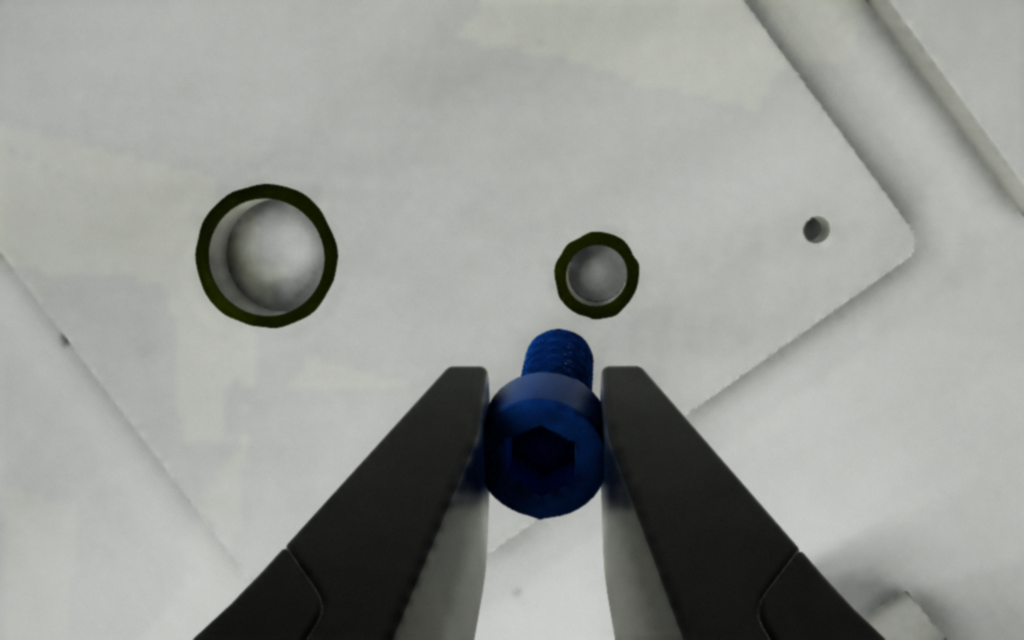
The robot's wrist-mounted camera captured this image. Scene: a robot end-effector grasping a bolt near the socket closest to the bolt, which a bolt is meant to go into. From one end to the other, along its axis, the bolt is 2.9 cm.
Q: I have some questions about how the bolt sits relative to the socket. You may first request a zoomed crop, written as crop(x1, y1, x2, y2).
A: crop(400, 190, 710, 500)
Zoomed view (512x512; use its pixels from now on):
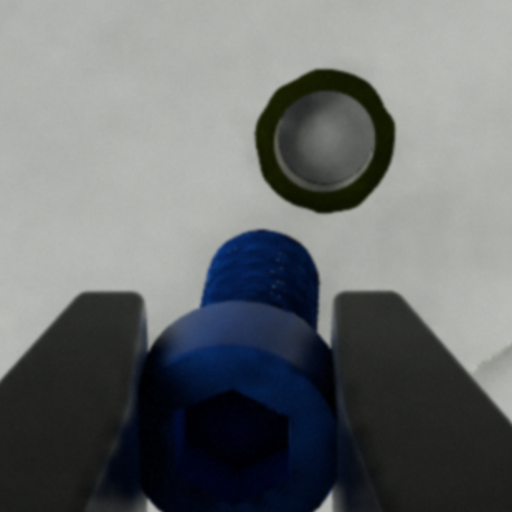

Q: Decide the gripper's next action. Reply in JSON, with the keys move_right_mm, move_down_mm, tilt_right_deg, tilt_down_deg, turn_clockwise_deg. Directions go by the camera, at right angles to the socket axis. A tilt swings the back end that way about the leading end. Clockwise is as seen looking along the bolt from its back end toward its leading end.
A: {"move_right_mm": 4.0, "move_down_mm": -8.5, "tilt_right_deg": 1, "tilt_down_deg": -12, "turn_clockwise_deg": 0}

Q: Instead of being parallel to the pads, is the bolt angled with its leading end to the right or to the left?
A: Right
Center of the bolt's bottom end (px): (263, 279)
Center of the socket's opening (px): (324, 141)
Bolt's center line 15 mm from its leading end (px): (249, 359)
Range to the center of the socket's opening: 15.5 cm

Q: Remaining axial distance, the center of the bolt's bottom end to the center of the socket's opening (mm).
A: Hard to tell from nearly end-on: roughly 17 to 34 mm. A side view would settle it.
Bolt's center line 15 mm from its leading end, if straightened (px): (252, 312)
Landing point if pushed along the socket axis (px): (278, 237)
